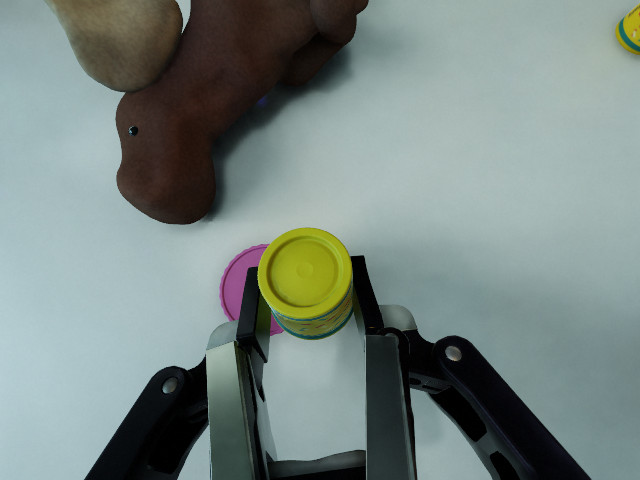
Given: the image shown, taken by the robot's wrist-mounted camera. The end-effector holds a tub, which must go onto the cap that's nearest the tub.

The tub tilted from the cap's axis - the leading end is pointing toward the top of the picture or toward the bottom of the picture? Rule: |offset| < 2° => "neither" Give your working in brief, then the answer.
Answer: Leading end at [313, 295]
30 mm back along its center line: [308, 280]
If it were straight, that would be at [316, 297]
The difference has a component of 16.4 px toward the top of the picture
At about 2.29 px/mm, that's 16.4 / 2.29 = 7.2 mm
Its rear end leans asin(7.2 / 30) = 14° that way, so its leading end points toward the bottom of the picture
Final answer: down
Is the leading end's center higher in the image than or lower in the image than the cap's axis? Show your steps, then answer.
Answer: Leading end at [313, 295], cap at [266, 288]
Gap along the axis ≈ 9.8 mm
Pushed straight on, it lands at [312, 294]
Its miss has a component of 5.9 px toward the bottom of the picture
Scale that way ≈ 1.75 px/mm
Offset = 5.9 / 1.75 = 3.4 mm
Final answer: lower
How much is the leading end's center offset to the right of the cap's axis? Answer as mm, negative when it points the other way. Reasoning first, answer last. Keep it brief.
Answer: Leading end at [313, 295], cap at [266, 288]
Gap along the axis ≈ 9.8 mm
Pushed straight on, it lands at [312, 294]
Its miss has a component of 46.5 px to the right
Scale that way ≈ 1.73 px/mm
Offset = 46.5 / 1.73 = 26.9 mm
Final answer: 26.9
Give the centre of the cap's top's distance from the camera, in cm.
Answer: 16.3 cm
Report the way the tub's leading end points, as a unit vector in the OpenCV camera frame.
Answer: [0.05, 0.40, 0.91]
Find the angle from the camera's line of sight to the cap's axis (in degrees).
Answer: 7
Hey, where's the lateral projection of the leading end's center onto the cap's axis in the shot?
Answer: [263, 288]
